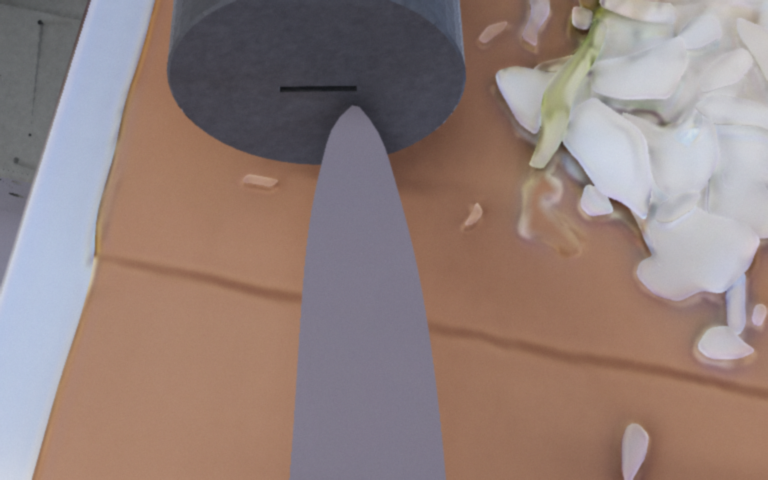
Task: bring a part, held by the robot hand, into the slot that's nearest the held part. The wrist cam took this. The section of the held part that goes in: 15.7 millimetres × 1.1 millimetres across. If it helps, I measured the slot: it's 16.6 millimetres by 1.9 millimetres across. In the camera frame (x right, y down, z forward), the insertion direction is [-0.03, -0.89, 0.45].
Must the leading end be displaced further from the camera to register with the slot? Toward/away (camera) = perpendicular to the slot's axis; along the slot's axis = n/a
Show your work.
Leading end at (354, 107), slot at (318, 88)
Gap along the axis ≈ 0.5 mm
Pushed straight in, it lands at (354, 105)
Its miss has a component of 16.6 px further from the camera
Scale that way ≈ 2.71 px/mm
Offset = 16.6 / 2.71 = 6.1 mm
Answer: no

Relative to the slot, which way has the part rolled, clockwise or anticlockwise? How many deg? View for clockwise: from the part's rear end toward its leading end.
clockwise, 1 degree

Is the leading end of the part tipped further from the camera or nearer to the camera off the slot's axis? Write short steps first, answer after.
If it were straight, the part would be seen about 55° from end-on
It's seen about 34° from end-on
Its rear end leans 55 - 34 = 21° nearer to the camera, so its leading end points further from the camera
Answer: further

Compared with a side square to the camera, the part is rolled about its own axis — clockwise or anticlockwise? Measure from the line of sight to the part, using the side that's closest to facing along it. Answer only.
clockwise
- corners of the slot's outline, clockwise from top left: (279, 86), (356, 85), (356, 91), (279, 91)
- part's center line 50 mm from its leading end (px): (358, 263)
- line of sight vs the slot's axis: 54 degrees
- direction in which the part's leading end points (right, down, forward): [-0.04, -0.67, 0.74]
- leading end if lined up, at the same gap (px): (318, 90)
